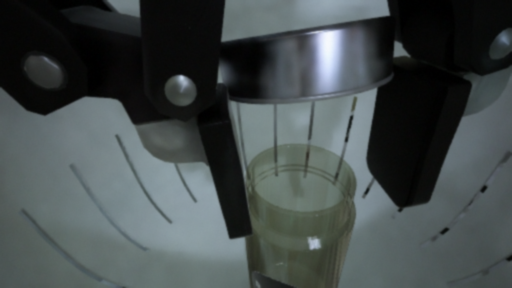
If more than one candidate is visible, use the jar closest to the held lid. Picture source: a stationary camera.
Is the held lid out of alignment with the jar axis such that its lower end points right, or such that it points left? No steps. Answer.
right
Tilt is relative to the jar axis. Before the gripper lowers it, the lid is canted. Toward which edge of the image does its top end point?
Left
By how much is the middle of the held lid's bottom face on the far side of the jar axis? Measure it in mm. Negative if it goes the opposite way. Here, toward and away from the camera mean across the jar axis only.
-1
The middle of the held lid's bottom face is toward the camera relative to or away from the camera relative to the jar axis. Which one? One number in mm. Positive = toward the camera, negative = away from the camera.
1
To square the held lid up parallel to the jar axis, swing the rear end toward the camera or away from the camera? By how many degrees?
toward, 9°
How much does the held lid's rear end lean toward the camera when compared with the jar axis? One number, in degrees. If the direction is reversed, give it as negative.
-9
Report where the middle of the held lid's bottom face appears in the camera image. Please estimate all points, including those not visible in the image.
(302, 82)
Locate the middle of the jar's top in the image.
(299, 172)
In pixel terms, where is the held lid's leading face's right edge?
(390, 73)
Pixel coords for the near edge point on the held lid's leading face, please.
(298, 104)
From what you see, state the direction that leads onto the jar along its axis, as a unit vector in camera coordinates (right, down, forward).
[0.04, 0.83, 0.55]
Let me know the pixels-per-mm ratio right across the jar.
2.9
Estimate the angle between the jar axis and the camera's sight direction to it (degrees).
50°
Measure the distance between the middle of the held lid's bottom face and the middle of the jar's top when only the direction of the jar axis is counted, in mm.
33 mm
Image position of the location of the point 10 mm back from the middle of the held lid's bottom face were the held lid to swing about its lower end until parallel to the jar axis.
(305, 45)
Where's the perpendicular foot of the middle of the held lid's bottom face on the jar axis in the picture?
(306, 82)
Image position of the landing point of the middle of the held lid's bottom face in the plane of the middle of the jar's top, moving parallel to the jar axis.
(296, 174)
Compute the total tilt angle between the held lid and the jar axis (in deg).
12°
